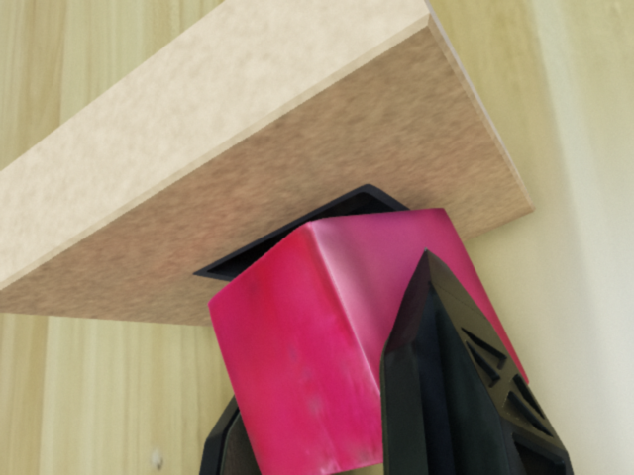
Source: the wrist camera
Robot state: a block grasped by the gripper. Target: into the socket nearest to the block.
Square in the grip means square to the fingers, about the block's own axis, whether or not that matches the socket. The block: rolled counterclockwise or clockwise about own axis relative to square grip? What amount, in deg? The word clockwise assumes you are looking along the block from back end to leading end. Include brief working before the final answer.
Across its leading end, its midline runs from (276, 288) to (386, 209)
Square in the fingers, that would run from (268, 289) to (394, 209)
So it's rolled about 7° counterclockwise
Answer: Counterclockwise, 7 deg
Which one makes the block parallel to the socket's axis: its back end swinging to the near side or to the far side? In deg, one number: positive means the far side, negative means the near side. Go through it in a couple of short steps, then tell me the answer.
If it were straight, the block would be seen about 71° from end-on
It's seen about 76° from end-on
Its back end leans 76 - 71 = 5° to the far side, so its leading end points to the near side
Answer: -5
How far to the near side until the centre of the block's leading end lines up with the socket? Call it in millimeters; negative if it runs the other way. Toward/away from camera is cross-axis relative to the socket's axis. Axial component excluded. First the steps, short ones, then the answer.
Leading end at (325, 253), socket at (327, 250)
Gap along the axis ≈ 4.0 mm
Pushed straight in, it lands at (319, 236)
Its miss has a component of 15.1 px to the near side
Scale that way ≈ 1.51 px/mm
Offset = 15.1 / 1.51 = 10.0 mm
Answer: -10.0
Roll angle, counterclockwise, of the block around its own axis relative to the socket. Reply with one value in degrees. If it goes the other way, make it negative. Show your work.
Across its leading end, its midline runs from (276, 288) to (386, 209)
Matched to the socket, that would run from (254, 290) to (405, 211)
So it's rolled about 22° counterclockwise
Answer: 22
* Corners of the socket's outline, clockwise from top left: (205, 271), (365, 189), (430, 232), (301, 291)
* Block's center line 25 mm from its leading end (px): (370, 365)
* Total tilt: 7 deg
